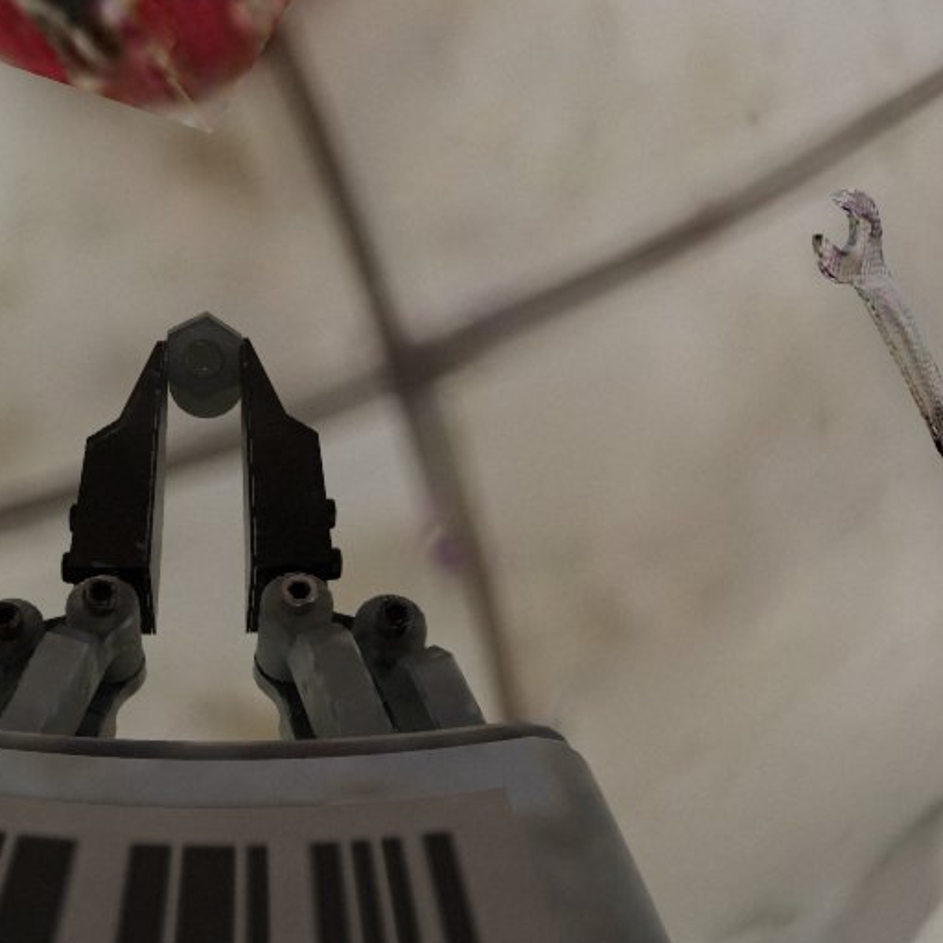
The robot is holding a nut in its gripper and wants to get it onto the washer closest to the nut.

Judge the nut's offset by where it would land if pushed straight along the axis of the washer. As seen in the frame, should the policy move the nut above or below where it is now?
Below
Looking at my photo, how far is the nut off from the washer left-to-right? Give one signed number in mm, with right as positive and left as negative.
-0.6 mm
